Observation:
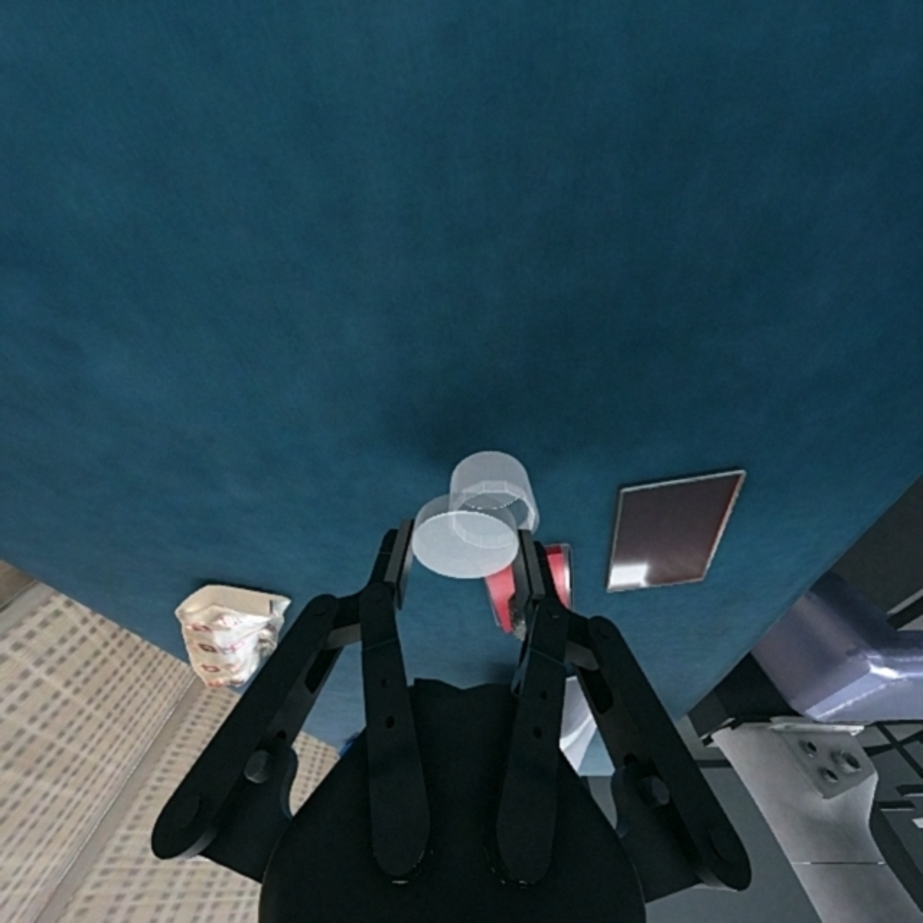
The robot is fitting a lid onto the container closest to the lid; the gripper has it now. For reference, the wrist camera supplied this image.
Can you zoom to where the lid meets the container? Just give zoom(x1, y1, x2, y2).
zoom(340, 430, 610, 700)
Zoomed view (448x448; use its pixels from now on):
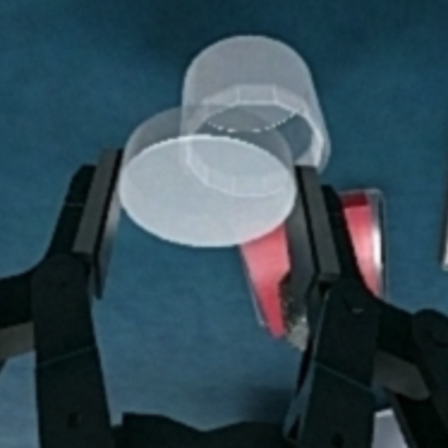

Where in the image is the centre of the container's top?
(253, 152)

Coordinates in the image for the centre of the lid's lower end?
(207, 166)

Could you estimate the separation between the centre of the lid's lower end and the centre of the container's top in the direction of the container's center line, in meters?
0.0094 m

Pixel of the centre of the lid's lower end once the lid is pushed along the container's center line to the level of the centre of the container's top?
(207, 144)

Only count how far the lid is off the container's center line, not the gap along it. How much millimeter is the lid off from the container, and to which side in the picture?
15.6 mm to the left

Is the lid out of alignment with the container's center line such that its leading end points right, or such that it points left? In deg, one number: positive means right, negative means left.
+1

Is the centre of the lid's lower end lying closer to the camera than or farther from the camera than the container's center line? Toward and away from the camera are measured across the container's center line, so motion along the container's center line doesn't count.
closer

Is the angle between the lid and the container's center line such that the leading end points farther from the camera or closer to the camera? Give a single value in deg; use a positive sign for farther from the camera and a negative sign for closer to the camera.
-1
